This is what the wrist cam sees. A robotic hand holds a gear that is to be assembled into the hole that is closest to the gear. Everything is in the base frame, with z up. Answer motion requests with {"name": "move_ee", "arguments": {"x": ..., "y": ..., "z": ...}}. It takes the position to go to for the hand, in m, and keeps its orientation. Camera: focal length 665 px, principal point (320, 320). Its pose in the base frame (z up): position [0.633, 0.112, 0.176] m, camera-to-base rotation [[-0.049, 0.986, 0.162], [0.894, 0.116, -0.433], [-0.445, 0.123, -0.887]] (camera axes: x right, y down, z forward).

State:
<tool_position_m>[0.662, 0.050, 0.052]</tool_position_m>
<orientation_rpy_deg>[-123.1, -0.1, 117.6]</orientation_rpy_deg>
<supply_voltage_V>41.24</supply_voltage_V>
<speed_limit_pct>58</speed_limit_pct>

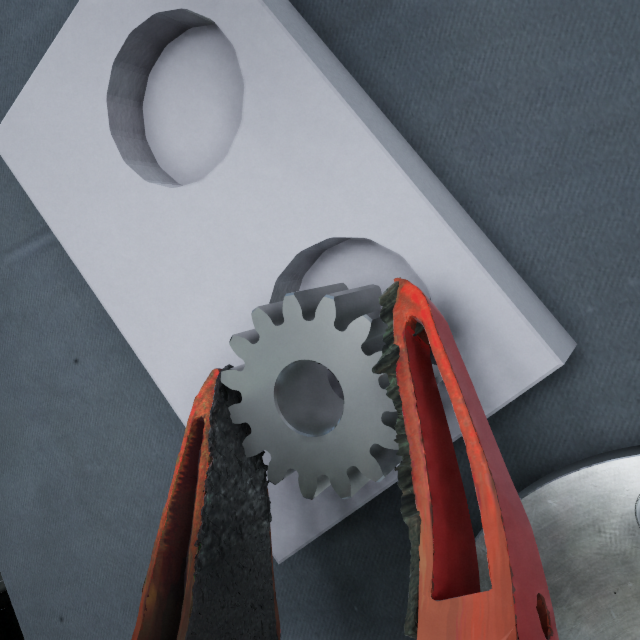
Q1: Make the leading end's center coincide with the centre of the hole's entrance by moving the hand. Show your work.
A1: Now at [0.662, 0.050, 0.052]
Move by [-0.008, -0.007, -0.008]
x: 0.662 - 0.008 = 0.654
y: 0.050 - 0.007 = 0.043
z: 0.052 - 0.008 = 0.044
=> {"name": "move_ee", "arguments": {"x": 0.654, "y": 0.043, "z": 0.044}}
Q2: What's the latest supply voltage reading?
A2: 41.24 V
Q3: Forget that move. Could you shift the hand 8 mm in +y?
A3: {"name": "move_ee", "arguments": {"x": 0.662, "y": 0.058, "z": 0.052}}
